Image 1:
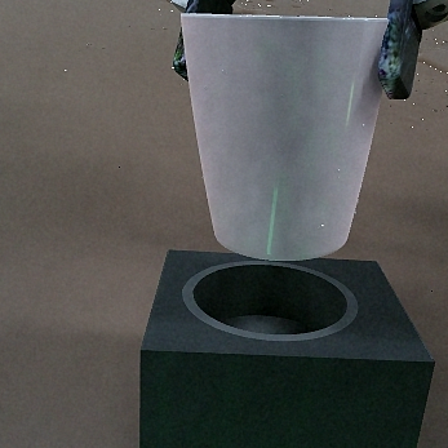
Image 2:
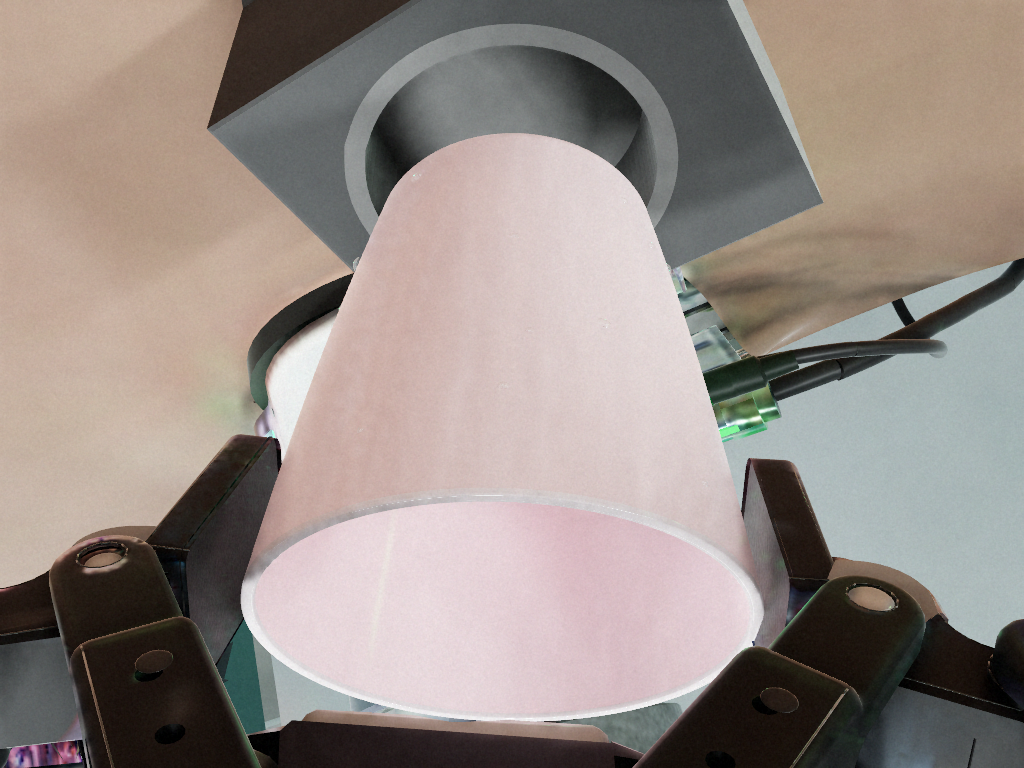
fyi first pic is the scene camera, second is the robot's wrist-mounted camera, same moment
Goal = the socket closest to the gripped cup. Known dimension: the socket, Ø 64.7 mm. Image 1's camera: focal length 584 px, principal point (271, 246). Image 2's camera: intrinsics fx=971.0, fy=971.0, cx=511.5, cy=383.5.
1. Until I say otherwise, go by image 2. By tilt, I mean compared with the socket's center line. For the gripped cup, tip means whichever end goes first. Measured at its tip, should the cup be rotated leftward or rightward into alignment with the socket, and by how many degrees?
Leftward, 3.1°
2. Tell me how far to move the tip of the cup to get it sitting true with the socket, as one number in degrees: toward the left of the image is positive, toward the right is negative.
3.1°
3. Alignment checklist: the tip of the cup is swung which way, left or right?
right
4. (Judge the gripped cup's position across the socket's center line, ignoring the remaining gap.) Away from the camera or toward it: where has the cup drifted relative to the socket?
Toward it
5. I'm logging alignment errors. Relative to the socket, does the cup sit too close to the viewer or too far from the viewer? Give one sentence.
It sits too close to the viewer.
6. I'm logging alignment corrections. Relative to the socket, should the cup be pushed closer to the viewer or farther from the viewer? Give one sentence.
It should be pushed farther from the viewer.
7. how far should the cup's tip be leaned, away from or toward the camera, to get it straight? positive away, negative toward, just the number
+1.7°
